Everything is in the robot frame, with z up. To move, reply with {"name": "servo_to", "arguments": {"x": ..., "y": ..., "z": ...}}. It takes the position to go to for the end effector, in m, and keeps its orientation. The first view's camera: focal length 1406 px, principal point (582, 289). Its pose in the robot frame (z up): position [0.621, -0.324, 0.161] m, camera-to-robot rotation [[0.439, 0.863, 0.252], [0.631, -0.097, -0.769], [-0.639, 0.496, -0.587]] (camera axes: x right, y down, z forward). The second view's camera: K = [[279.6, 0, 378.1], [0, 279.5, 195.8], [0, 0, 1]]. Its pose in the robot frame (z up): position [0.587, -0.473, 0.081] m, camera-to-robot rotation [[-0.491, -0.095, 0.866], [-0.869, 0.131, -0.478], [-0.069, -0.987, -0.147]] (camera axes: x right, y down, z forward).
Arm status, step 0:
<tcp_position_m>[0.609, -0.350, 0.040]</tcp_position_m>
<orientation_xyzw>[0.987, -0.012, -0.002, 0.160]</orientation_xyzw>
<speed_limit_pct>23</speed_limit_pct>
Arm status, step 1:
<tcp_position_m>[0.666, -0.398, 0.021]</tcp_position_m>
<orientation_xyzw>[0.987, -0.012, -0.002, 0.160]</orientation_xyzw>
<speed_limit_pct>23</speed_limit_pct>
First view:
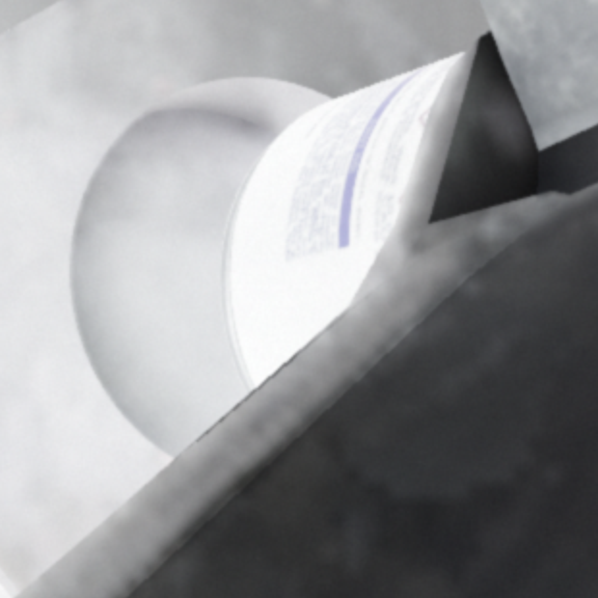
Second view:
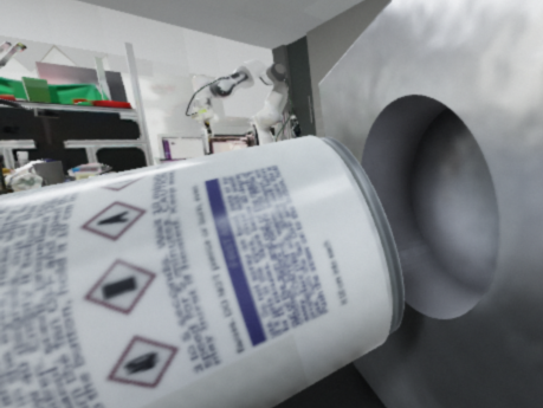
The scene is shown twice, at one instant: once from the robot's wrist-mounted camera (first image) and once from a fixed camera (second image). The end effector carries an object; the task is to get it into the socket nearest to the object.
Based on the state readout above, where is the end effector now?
[0.666, -0.398, 0.021]

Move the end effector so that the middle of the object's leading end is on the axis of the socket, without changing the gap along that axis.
{"name": "servo_to", "arguments": {"x": 0.657, "y": -0.398, "z": 0.028}}

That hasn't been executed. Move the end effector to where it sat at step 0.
{"name": "servo_to", "arguments": {"x": 0.609, "y": -0.350, "z": 0.040}}
